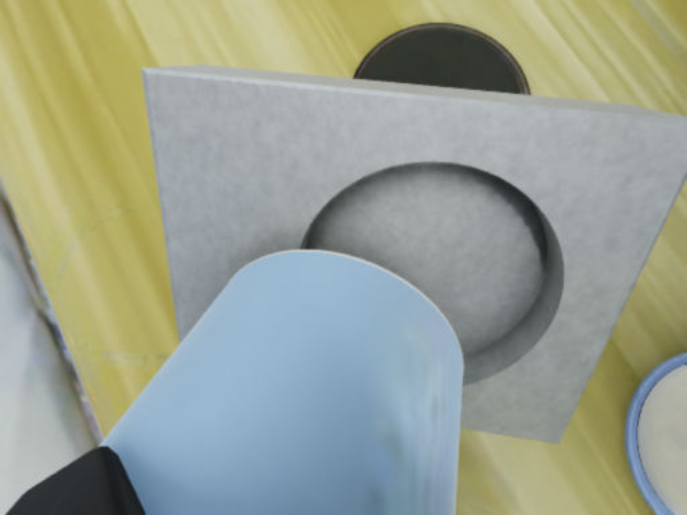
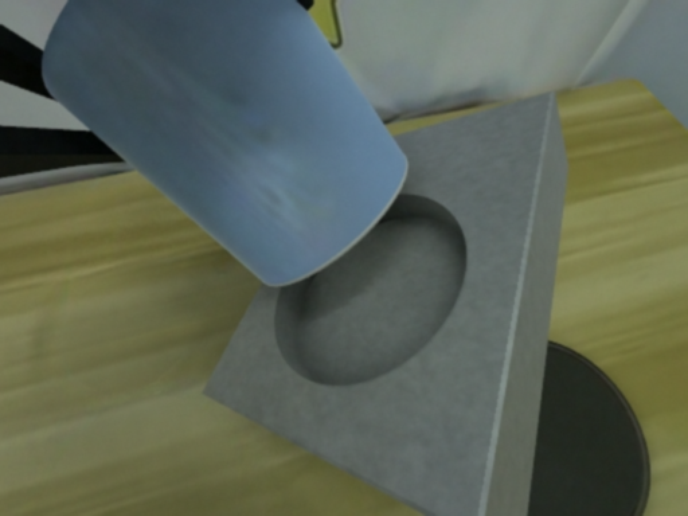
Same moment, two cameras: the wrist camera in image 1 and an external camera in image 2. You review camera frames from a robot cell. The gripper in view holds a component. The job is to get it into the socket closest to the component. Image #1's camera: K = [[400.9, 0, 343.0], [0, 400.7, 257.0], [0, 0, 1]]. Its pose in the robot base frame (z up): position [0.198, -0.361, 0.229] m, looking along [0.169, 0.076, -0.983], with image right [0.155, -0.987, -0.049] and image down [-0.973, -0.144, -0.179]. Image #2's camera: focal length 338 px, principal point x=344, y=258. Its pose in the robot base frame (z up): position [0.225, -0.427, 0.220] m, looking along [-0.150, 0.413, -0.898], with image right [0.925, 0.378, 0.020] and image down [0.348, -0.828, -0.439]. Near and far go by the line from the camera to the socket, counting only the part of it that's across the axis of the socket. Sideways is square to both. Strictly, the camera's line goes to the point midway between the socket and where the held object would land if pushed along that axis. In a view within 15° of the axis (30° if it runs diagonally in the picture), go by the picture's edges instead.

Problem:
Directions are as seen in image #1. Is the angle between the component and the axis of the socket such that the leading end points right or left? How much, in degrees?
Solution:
Right, 8°
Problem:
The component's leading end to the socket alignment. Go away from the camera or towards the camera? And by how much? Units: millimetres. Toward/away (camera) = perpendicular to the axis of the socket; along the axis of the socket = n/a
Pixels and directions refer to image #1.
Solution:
Towards, 21 mm
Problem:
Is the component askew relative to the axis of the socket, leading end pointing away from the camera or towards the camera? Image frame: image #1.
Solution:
Towards
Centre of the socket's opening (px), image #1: x=422, y=292
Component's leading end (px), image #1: x=334, y=350
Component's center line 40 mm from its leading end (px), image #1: x=288, y=470
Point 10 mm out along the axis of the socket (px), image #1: x=424, y=309
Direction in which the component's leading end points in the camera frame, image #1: [0.27, -0.56, 0.78]
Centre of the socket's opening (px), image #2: x=357, y=275
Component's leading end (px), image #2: x=329, y=215
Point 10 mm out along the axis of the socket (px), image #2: x=342, y=261
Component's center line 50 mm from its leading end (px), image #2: x=244, y=119
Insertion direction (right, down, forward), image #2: [0.54, 0.56, 0.62]
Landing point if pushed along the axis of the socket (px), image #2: x=339, y=226
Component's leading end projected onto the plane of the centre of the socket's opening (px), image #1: x=338, y=335
